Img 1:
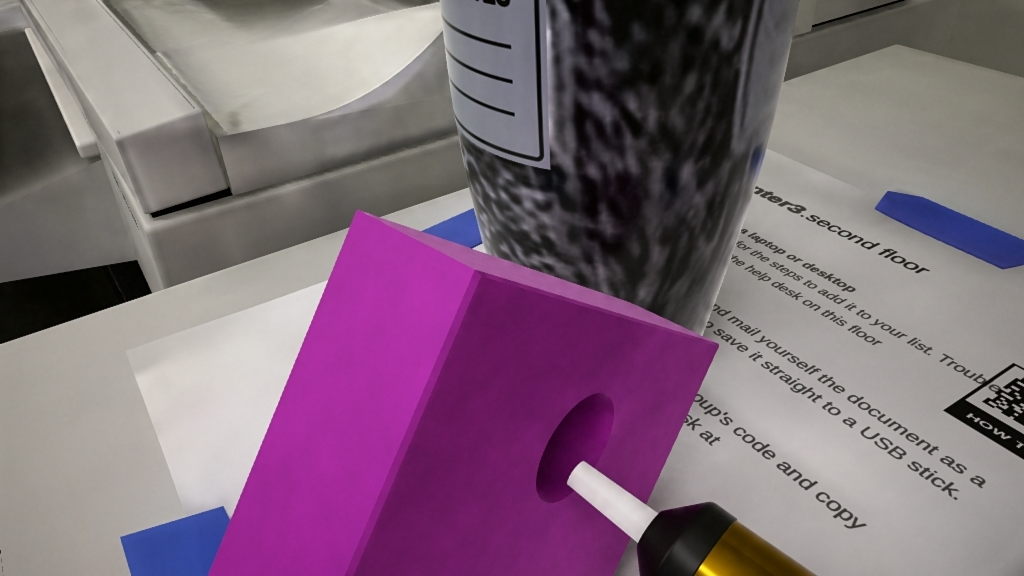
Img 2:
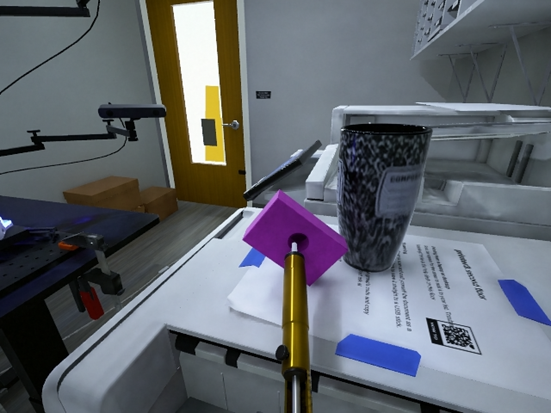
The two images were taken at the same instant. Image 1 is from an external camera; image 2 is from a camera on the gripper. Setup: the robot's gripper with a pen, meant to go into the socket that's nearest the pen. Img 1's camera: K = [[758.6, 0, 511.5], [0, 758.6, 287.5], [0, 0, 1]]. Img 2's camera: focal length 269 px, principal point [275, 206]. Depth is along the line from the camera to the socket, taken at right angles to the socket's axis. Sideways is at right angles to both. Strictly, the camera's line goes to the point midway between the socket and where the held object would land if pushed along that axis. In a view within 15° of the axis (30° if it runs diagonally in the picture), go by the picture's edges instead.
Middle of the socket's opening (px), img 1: [576, 448]
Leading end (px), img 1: [576, 472]
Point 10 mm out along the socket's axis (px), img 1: [623, 478]
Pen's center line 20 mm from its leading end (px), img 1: [675, 549]
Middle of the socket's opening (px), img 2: [298, 242]
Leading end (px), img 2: [294, 244]
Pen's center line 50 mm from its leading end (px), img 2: [294, 283]
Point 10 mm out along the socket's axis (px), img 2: [298, 247]
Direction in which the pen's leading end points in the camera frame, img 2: [0.05, -0.54, 0.84]
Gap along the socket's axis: 3.1 mm
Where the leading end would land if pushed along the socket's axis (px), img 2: [294, 242]
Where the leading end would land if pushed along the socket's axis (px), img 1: [562, 463]
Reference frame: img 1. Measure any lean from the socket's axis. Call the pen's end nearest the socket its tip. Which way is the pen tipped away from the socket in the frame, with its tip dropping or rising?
rising
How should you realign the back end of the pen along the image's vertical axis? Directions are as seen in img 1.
Tilt it up
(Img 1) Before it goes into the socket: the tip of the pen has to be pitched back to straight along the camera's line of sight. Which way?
Away from the lens
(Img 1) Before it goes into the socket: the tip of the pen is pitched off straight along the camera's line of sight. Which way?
Toward the lens
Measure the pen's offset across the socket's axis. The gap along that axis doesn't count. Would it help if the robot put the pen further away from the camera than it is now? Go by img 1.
Yes
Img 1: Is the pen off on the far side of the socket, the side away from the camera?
No
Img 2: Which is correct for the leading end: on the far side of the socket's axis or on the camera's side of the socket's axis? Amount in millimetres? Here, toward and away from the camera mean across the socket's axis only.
Far side, 0.6 mm
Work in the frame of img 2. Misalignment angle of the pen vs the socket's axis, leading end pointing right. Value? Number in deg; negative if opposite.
-2
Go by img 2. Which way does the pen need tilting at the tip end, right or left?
Right
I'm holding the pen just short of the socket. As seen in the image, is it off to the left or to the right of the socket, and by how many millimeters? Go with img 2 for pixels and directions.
To the left, 4.0 mm
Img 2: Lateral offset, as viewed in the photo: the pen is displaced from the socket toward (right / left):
Left
